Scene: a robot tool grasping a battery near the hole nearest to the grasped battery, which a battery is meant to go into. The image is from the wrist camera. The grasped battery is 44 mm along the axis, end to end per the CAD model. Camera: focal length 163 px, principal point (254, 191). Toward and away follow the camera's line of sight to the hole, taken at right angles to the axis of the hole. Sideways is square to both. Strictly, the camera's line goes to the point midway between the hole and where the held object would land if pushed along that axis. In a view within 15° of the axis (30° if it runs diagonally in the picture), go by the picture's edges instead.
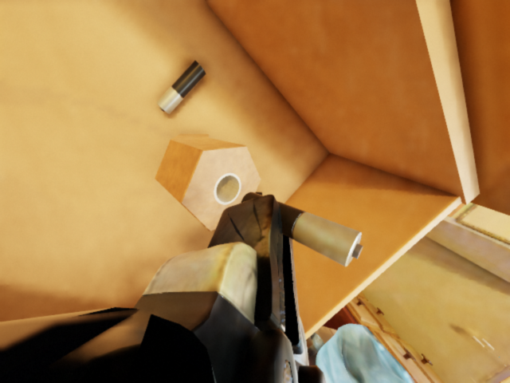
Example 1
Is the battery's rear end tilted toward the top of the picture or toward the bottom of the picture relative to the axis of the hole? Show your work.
Leading end at (248, 202)
30 mm back along its center line: (311, 231)
If it were straight, that would be at (309, 236)
The difference has a component of 5.8 px toward the top of the picture
At about 3.09 px/mm, that's 5.8 / 3.09 = 1.9 mm
Its rear end leans asin(1.9 / 30) = 4° that way, so its leading end points toward the bottom of the picture
So: Up

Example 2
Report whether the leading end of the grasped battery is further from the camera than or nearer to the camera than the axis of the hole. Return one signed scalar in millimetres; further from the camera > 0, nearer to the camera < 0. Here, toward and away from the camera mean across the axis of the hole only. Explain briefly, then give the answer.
Leading end at (248, 202), hole at (228, 189)
Gap along the axis ≈ 23.5 mm
Pushed straight in, it lands at (220, 187)
Its miss has a component of 8.3 px nearer to the camera
Scale that way ≈ 1.43 px/mm
Offset = 8.3 / 1.43 = 5.8 mm
So: -5.8

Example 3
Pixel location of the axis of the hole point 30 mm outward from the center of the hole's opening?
(266, 210)

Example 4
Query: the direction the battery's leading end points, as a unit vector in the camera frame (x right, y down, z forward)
[-0.71, -0.26, 0.66]

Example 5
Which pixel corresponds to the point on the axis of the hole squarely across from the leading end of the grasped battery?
(256, 204)
